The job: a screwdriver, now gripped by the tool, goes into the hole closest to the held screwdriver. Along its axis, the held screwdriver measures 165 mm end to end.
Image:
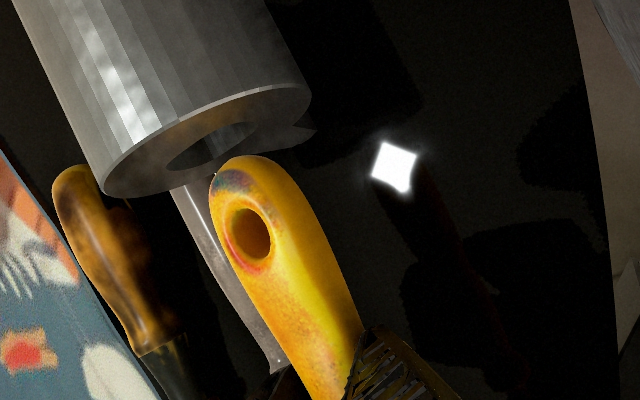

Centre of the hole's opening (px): (212, 146)
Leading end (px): (231, 158)
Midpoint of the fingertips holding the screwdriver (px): (345, 354)
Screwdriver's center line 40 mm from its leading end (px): (323, 337)
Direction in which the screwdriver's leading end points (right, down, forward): [-0.46, -0.88, 0.11]
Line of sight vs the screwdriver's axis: 76°
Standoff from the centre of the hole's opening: 4.6 mm
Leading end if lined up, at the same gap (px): (222, 166)
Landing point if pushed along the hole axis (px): (221, 138)

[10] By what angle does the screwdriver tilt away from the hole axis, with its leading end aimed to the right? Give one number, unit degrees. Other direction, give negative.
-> 0

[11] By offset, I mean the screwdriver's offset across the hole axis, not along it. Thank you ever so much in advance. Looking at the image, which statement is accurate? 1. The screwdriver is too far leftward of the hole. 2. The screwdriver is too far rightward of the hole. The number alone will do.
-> 2

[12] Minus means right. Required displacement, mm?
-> 2.5 mm

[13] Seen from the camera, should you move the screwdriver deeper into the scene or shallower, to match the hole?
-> Deeper

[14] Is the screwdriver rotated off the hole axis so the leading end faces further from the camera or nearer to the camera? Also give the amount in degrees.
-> Further, 1°
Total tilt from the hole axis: 1°
